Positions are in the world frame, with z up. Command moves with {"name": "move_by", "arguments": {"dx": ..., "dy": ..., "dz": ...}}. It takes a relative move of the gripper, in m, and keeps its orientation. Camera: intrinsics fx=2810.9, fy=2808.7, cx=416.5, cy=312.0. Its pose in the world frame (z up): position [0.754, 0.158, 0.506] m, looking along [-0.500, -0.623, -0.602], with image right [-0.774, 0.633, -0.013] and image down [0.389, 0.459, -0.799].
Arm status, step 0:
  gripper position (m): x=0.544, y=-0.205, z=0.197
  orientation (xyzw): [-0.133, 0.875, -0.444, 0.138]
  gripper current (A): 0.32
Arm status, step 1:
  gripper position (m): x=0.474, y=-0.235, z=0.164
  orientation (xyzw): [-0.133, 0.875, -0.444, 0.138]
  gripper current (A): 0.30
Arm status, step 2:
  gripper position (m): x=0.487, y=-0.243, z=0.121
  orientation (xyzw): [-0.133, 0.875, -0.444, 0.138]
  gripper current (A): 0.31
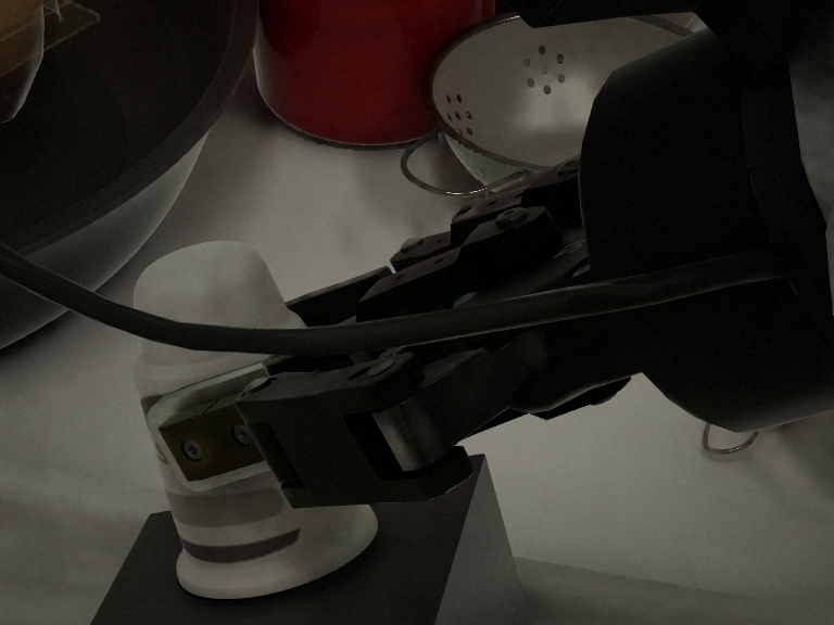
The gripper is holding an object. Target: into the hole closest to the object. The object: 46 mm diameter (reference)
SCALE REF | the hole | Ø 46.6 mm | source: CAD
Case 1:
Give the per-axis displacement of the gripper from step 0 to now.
x=-0.057, y=-0.038, z=-0.076

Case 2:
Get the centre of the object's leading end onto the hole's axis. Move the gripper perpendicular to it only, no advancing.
{"name": "move_by", "arguments": {"dx": -0.002, "dy": -0.005, "dz": -0.002}}
